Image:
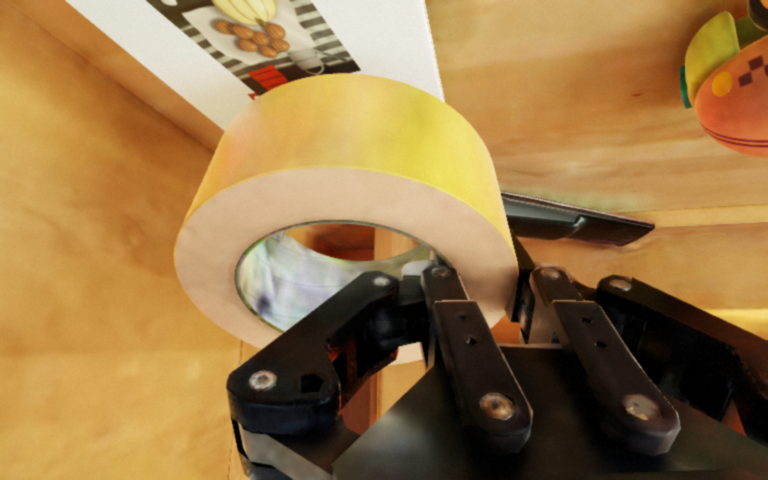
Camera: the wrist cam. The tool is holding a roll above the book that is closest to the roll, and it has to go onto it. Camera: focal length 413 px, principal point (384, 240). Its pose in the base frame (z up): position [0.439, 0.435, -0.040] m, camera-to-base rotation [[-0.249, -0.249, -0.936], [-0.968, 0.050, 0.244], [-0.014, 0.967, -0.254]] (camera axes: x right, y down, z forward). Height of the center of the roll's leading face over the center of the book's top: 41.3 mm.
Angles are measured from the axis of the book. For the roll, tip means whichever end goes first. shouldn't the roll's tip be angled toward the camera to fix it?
yes
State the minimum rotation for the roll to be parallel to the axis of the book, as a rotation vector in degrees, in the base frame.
[-6, -26, 0]
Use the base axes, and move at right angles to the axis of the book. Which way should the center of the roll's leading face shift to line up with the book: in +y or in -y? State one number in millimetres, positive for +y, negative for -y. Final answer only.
13.8
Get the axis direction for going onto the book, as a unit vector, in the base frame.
[0.00, 0.00, -1.00]
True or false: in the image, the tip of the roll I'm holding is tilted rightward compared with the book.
True
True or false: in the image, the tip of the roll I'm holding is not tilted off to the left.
True
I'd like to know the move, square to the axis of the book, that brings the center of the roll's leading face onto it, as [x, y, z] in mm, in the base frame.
[10.2, 13.8, 0.0]
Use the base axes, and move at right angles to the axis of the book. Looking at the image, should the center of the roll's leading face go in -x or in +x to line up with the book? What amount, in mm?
+x, 10.2 mm
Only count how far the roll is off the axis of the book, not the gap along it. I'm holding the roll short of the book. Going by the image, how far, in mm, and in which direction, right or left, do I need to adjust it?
16.6 mm, left
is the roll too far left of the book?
no
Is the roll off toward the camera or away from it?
away
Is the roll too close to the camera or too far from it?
Too far
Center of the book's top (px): (321, 111)
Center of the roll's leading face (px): (356, 205)
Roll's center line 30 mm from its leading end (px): (350, 260)
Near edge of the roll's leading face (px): (374, 75)
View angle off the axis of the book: 59 degrees
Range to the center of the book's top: 19.3 cm
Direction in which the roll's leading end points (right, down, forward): [0.03, -0.76, 0.65]
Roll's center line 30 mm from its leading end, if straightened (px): (353, 274)
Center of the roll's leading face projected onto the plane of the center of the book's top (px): (358, 120)
